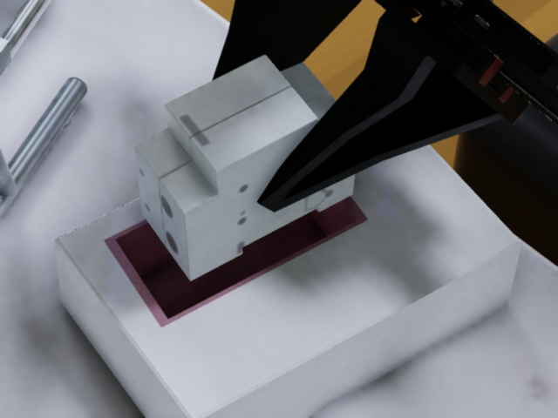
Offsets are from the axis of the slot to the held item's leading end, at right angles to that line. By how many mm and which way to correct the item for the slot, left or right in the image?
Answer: 3.6 mm left
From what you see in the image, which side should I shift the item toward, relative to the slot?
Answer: The left
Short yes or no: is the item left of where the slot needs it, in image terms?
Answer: No
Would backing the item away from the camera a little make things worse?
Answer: Yes
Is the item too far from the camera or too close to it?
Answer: Too far from the camera, by 5.5 mm.
